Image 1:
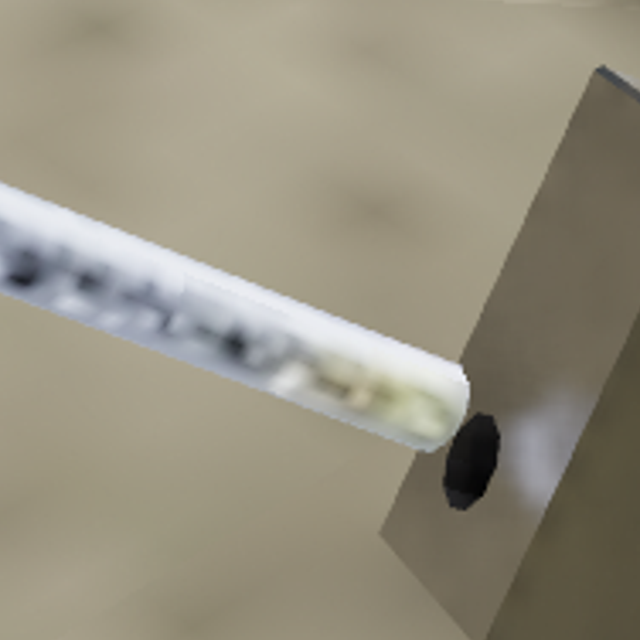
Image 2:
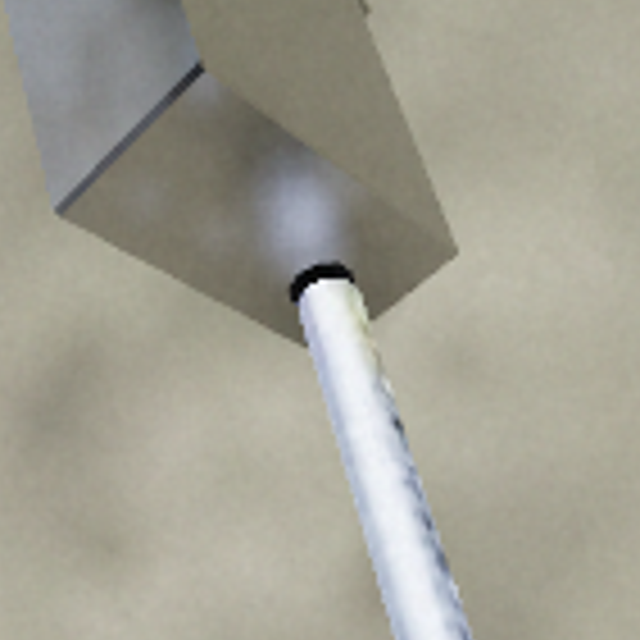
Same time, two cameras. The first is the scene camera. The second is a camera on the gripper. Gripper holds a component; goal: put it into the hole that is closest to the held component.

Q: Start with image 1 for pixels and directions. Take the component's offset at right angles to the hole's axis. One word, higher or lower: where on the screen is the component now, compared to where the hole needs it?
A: higher

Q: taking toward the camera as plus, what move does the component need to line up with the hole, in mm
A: -3.0 mm

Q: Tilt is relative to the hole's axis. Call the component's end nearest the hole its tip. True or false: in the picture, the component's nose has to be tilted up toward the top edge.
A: True

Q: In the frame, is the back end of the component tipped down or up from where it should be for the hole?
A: up

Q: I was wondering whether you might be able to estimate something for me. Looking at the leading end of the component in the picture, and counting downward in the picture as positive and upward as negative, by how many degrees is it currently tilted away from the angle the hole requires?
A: +3°

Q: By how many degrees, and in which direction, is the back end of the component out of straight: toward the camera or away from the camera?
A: 2°, toward the camera
